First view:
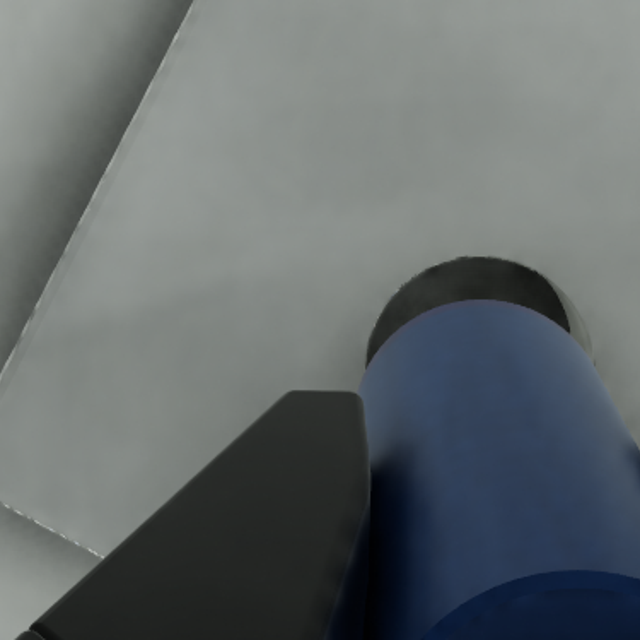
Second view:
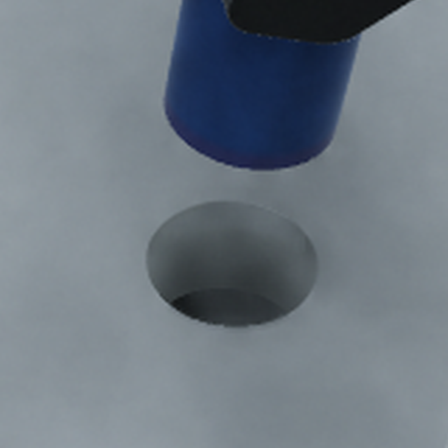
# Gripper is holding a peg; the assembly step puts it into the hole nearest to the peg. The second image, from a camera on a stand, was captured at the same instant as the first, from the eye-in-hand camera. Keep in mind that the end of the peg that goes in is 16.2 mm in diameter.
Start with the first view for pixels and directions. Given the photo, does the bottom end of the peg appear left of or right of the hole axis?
left
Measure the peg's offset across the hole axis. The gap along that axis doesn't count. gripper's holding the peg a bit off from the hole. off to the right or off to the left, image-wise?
to the left
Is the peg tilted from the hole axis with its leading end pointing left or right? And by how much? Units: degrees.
left, 1 degree
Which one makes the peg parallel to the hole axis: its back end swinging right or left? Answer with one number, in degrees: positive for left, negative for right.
1
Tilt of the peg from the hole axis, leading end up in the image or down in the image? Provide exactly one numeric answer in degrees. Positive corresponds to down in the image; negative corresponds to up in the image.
-6
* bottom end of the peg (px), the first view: [479, 423]
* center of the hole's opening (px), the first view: [479, 372]
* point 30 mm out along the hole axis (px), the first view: [516, 442]
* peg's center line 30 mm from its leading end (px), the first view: [535, 593]
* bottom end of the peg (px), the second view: [249, 113]
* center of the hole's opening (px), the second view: [231, 261]
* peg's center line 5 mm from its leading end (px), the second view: [258, 73]
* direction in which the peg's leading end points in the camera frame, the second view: [-0.02, 0.70, 0.72]
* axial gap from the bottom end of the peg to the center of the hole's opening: 22.3 mm
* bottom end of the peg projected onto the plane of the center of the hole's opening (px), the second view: [236, 272]
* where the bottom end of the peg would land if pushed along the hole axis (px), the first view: [458, 374]
